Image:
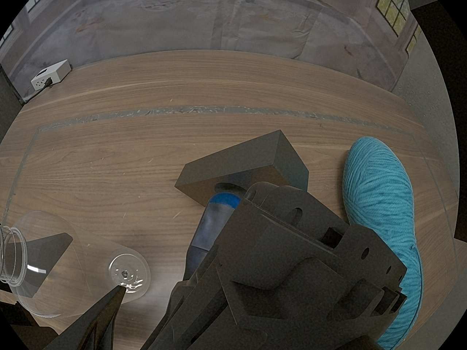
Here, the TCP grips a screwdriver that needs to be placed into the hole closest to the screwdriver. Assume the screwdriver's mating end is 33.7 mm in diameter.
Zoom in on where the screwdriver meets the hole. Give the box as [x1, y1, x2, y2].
[180, 150, 280, 250]
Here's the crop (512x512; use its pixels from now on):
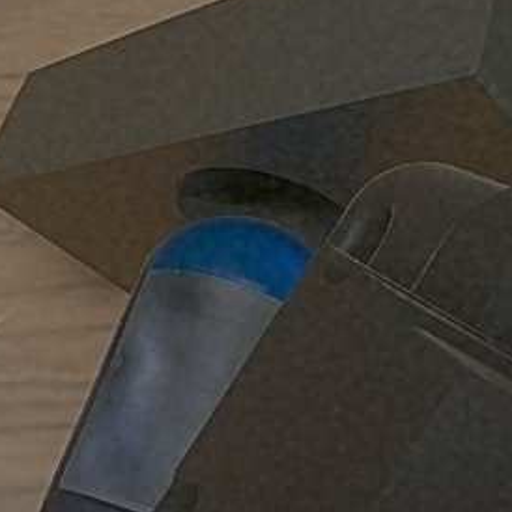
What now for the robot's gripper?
It's lined up and straight, so slide it straight in.
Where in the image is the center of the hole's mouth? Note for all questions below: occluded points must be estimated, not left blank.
(271, 223)
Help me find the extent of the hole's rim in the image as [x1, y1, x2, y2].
[174, 167, 370, 271]
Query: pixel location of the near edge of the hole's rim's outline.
(286, 178)
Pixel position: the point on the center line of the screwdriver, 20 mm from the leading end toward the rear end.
(226, 341)
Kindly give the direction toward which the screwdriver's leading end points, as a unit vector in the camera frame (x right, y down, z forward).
[0.31, -0.81, 0.50]
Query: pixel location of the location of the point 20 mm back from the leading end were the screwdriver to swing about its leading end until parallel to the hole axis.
(229, 342)
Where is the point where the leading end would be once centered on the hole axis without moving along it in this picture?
(267, 234)
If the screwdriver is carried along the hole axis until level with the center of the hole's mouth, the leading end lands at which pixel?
(270, 224)
